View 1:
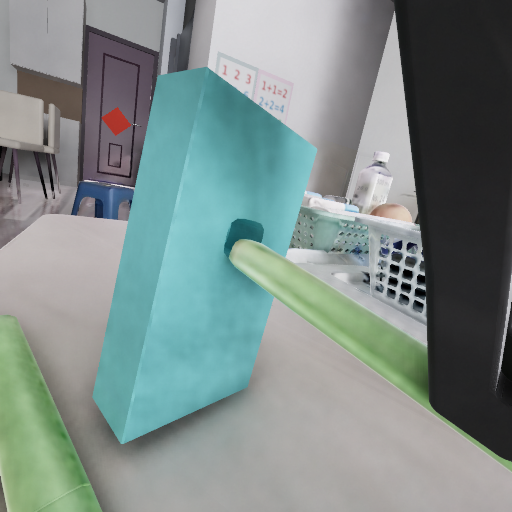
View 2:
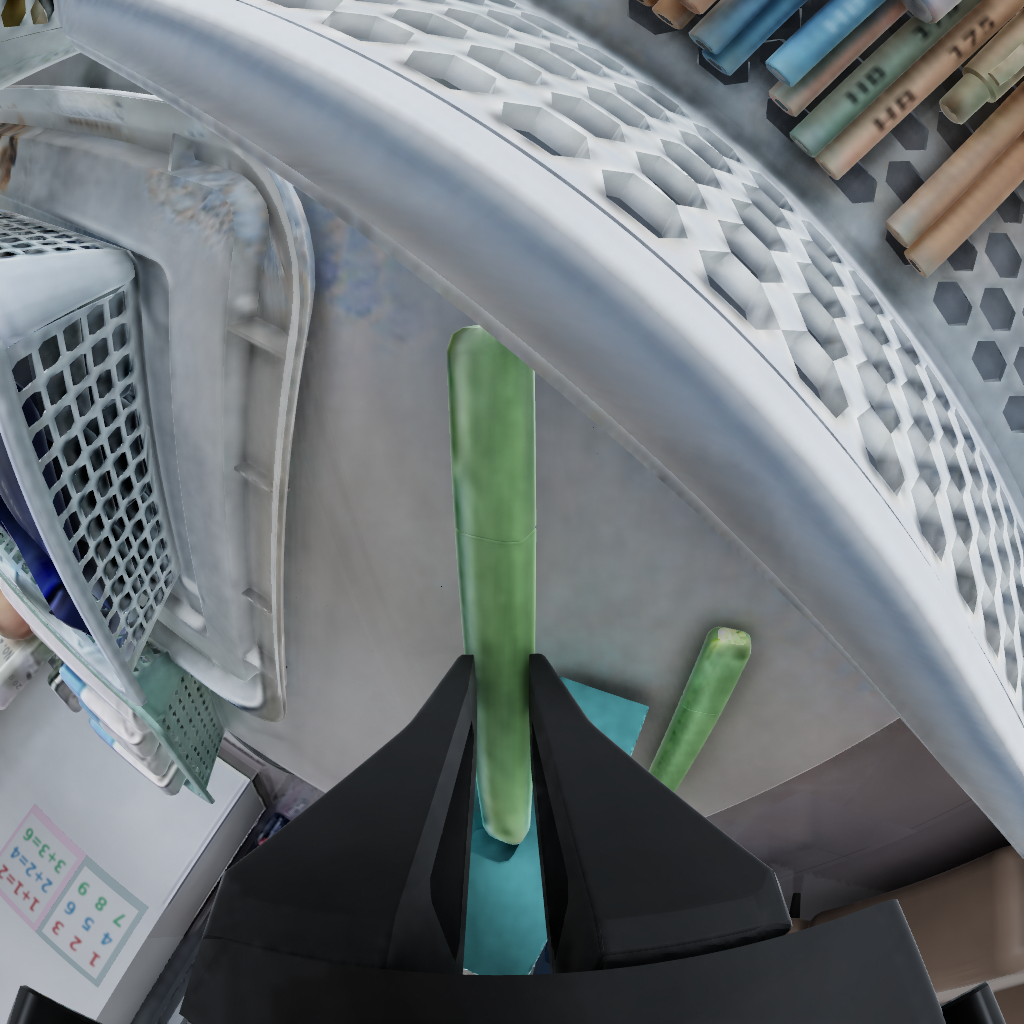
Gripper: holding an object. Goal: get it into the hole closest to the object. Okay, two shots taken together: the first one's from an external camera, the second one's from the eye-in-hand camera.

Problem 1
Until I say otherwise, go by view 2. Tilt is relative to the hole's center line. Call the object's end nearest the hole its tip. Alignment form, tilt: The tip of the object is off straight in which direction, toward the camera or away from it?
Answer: The tip is off straight by 12° toward the camera.

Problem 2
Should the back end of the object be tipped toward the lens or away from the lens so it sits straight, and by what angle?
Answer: Toward the lens, 12°

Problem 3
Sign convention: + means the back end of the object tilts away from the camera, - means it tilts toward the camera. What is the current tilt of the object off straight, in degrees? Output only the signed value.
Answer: +12

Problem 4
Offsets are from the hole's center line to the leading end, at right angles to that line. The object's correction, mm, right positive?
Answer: -5.5 mm

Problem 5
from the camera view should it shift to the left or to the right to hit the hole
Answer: to the left

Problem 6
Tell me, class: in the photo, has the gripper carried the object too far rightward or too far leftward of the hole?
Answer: It has carried it too far rightward.

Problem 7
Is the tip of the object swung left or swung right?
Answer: It's swung left.
